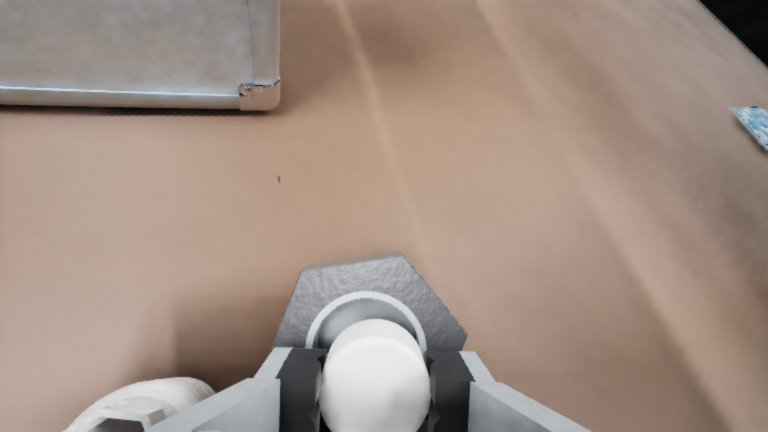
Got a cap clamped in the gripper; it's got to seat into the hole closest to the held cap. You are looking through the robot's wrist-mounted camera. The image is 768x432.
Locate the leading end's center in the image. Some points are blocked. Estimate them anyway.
(374, 366)
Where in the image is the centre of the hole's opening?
(366, 352)
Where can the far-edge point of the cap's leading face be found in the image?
(371, 415)
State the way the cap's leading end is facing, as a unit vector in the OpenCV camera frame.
[-0.03, -0.01, 1.00]
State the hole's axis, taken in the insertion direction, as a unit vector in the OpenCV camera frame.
[-0.02, 0.01, 1.00]
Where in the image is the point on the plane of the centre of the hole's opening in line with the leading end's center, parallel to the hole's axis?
(375, 365)
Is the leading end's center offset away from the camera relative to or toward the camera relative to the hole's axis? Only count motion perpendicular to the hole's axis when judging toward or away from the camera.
Away
